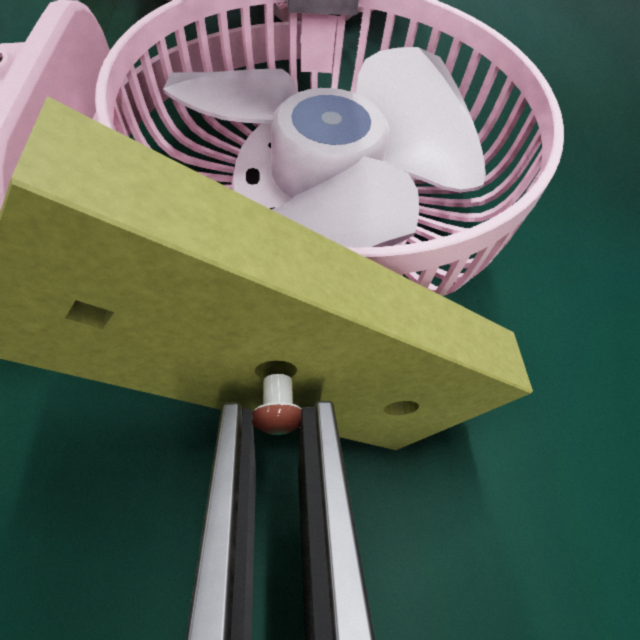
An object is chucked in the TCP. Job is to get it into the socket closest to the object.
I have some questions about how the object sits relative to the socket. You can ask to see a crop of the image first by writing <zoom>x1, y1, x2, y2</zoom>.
<zoom>210, 340, 330, 460</zoom>
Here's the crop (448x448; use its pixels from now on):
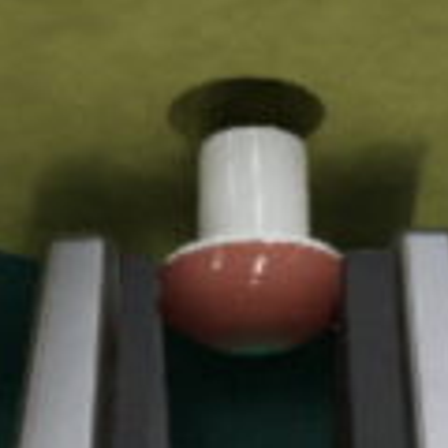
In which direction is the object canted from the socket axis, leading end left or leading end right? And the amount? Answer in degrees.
0 degrees
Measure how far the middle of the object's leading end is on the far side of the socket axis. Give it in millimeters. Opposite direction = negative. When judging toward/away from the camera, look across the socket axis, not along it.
+1.5
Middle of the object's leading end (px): (253, 151)
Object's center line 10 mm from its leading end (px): (254, 298)
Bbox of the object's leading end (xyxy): [199, 126, 306, 175]
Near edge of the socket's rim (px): (245, 76)
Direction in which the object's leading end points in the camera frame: [-0.06, -0.83, 0.56]
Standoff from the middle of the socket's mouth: 1.8 mm
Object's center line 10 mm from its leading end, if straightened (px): (254, 299)
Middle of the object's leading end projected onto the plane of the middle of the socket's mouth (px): (252, 126)
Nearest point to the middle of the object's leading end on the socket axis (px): (246, 140)
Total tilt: 0 degrees
